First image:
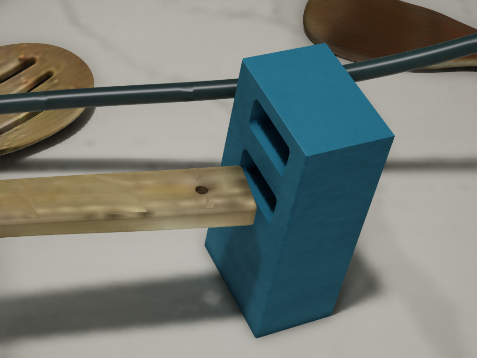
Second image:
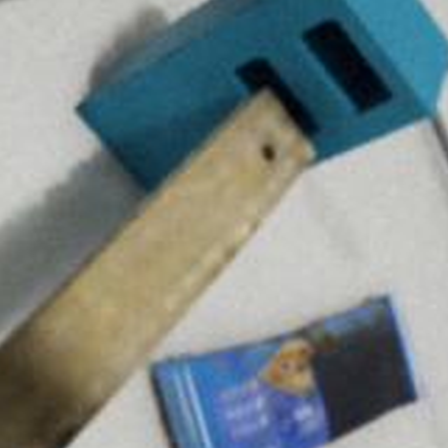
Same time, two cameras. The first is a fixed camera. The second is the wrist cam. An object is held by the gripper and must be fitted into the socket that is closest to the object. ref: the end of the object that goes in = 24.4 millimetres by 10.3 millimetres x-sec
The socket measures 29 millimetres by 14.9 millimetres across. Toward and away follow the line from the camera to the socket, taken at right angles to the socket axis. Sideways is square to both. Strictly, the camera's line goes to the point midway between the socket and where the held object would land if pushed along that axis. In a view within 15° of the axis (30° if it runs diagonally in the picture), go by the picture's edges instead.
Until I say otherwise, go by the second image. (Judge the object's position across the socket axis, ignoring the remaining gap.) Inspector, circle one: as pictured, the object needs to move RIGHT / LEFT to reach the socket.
Left
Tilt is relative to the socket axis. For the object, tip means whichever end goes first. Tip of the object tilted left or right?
Right
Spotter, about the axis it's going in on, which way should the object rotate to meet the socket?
Clockwise
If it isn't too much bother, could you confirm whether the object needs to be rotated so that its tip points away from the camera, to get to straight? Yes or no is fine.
No
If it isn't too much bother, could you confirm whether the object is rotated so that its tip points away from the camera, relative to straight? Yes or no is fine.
Yes
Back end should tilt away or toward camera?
away
